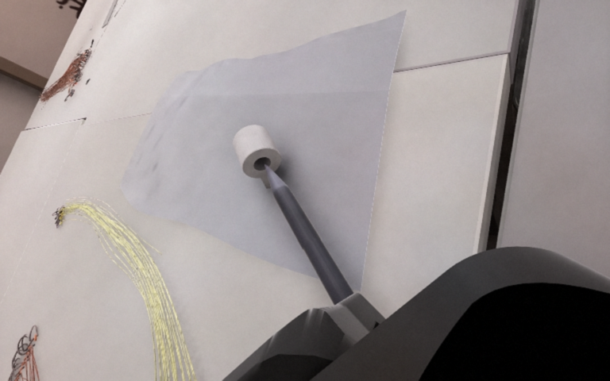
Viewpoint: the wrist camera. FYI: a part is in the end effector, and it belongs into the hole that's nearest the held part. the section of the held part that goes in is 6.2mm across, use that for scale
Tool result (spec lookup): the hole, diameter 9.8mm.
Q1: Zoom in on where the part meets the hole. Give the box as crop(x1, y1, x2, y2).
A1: crop(190, 130, 290, 230)
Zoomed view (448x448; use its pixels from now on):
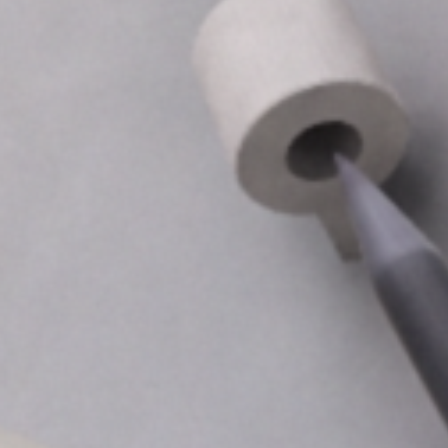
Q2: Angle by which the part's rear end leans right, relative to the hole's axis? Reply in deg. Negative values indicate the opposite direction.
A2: 3
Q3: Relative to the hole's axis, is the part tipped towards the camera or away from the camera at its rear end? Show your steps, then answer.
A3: If it were straight, the part would be seen about 47° from end-on
It's seen about 39° from end-on
Its rear end leans 47 - 39 = 8° towards the camera, so its leading end points away from the camera
So: towards
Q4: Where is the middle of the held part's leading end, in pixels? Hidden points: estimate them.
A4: [338, 155]
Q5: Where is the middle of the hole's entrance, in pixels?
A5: [324, 151]
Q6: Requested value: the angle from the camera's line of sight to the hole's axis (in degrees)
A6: 46°
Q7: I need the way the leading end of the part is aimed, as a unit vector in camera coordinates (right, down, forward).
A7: [-0.41, -0.61, 0.68]
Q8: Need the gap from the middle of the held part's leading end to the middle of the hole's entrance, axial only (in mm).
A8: 0.9 mm
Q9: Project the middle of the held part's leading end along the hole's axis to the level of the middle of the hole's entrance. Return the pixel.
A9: [336, 151]
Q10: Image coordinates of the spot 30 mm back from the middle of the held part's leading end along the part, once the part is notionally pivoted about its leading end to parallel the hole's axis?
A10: [421, 336]
